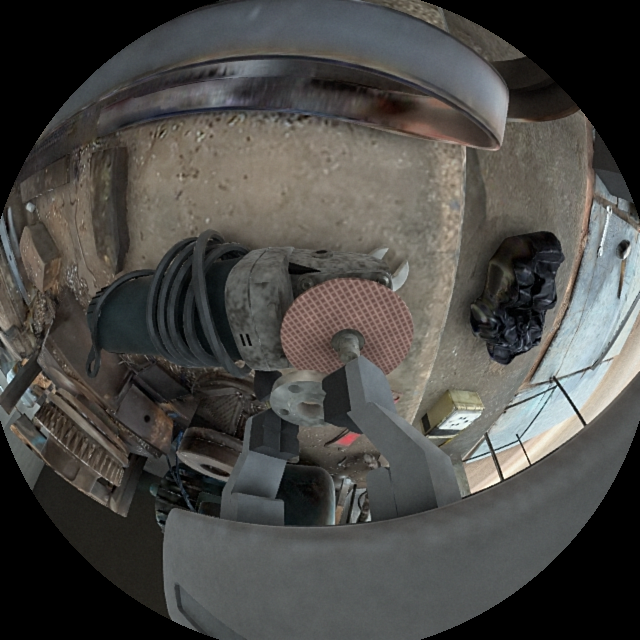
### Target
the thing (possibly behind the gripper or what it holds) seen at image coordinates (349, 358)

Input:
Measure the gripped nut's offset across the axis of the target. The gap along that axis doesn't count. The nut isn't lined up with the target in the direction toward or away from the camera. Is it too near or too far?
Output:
Too far

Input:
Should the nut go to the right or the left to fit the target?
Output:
It should go to the right.

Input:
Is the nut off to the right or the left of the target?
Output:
It's off to the left.

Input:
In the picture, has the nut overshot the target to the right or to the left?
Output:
It has overshot to the left.
